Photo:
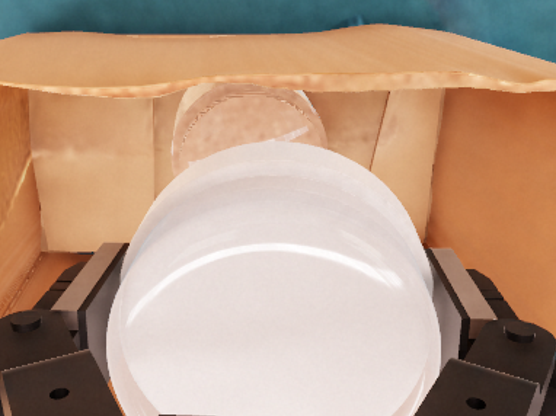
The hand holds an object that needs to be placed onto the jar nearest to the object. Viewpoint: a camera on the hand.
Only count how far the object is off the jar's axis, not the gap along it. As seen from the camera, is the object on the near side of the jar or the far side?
near

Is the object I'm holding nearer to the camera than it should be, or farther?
It's nearer than it should be.

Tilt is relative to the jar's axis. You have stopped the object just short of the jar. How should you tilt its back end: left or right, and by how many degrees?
Right, 8°

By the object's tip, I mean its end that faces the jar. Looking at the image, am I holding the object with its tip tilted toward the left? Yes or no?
No

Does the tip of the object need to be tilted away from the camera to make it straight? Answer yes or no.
no
